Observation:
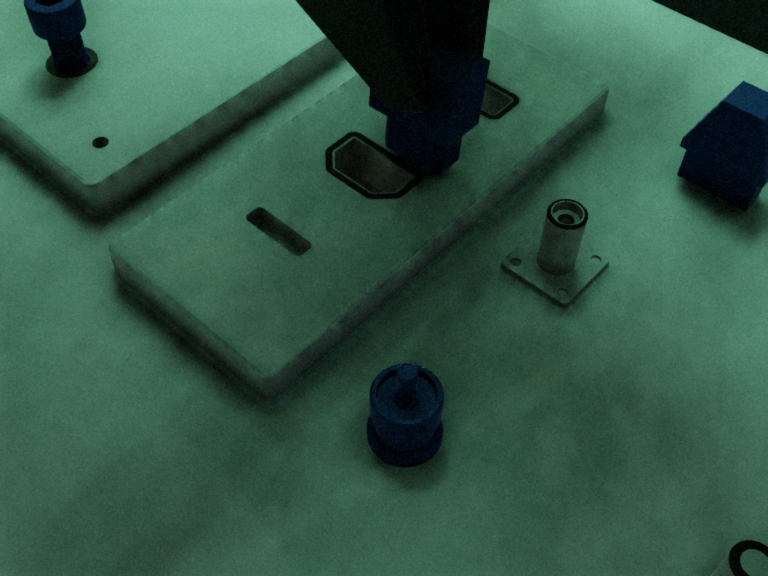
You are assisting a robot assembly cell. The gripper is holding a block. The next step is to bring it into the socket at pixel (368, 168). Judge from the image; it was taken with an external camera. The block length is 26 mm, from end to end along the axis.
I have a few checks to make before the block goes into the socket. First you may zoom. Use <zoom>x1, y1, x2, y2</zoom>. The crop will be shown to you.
<zoom>230, 0, 550, 320</zoom>
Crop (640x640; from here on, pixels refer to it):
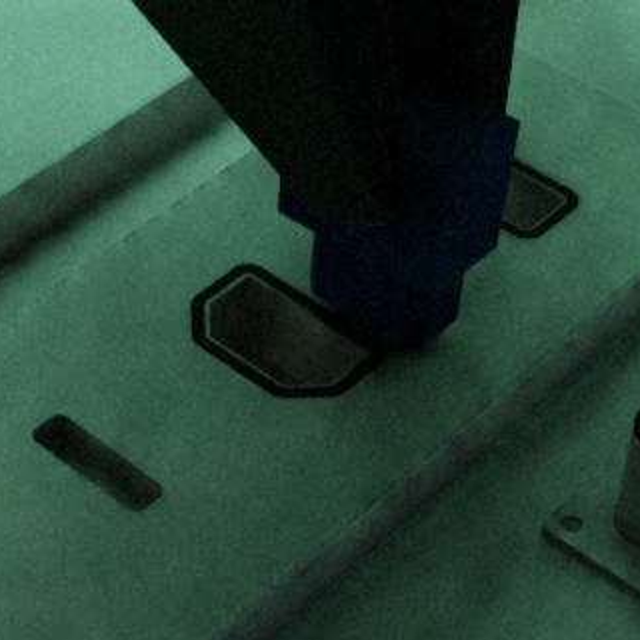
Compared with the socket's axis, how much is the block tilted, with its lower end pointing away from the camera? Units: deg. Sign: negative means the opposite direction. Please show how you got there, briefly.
If it were straight, the block would be seen about 47° from end-on
It's seen about 51° from end-on
Its top leans 51 - 47 = 4° away from the camera, so its lower end points toward the camera
Final answer: -4
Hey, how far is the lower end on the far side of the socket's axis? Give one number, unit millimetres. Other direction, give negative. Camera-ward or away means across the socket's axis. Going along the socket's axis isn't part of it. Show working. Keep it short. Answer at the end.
Lower end at (377, 302), socket at (277, 336)
Gap along the axis ≈ 2.6 mm
Pushed straight in, it lands at (376, 318)
Its miss has a component of 19.7 px away from the camera
Scale that way ≈ 6.17 px/mm
Offset = 19.7 / 6.17 = 3.2 mm
Final answer: 3.2
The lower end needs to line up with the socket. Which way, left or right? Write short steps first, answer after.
Lower end at (377, 302), socket at (277, 336)
Gap along the axis ≈ 2.6 mm
Pushed straight in, it lands at (376, 318)
Its miss has a component of 98.8 px right
Scale that way ≈ 8.82 px/mm
Offset = 98.8 / 8.82 = 11.2 mm
Final answer: Left
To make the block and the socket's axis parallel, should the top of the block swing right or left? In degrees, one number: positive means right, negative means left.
-4
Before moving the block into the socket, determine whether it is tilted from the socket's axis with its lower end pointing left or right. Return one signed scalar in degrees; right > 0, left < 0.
-4
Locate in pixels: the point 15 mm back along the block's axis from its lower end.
(391, 192)
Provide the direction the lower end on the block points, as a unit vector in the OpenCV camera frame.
[-0.07, 0.66, 0.75]
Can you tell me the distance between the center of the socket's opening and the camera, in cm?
20.5 cm
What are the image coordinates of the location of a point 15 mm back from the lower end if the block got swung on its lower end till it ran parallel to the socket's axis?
(382, 197)
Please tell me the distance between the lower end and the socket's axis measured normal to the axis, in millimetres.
11.7 mm
